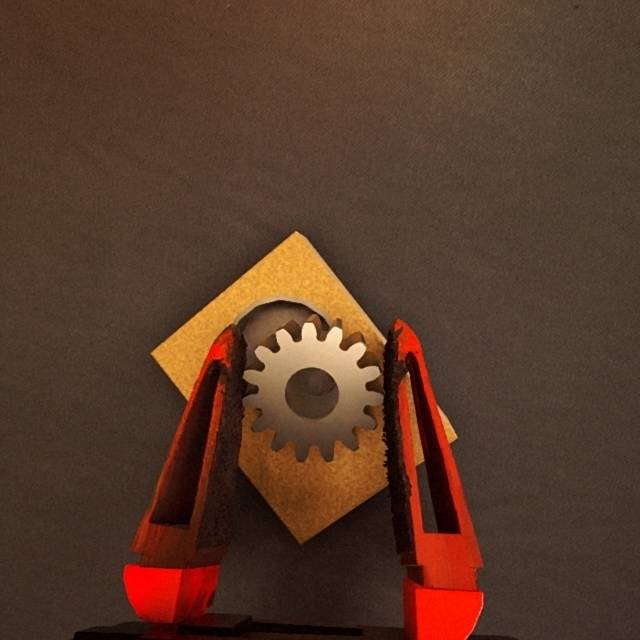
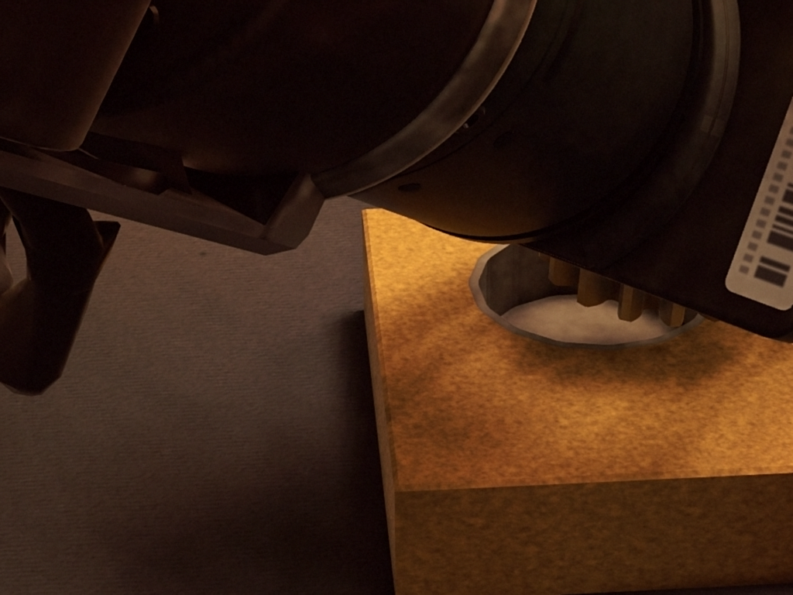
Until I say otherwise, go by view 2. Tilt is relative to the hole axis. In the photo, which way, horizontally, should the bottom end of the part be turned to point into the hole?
Right

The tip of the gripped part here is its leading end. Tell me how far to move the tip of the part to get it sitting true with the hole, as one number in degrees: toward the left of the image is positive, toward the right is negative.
-3°

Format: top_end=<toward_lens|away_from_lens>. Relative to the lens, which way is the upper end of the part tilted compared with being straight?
top_end=toward_lens

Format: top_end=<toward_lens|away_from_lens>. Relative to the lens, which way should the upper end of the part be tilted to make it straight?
top_end=away_from_lens

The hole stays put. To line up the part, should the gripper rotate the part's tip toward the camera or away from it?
Rotate the tip 2° toward the camera.

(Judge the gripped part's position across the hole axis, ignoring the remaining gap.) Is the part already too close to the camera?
Yes

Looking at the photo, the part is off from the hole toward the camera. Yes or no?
Yes

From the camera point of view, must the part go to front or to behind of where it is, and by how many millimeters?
To behind, 10 mm

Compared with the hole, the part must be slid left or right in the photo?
Left

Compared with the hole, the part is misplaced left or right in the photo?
Right

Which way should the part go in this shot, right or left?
It should go left.
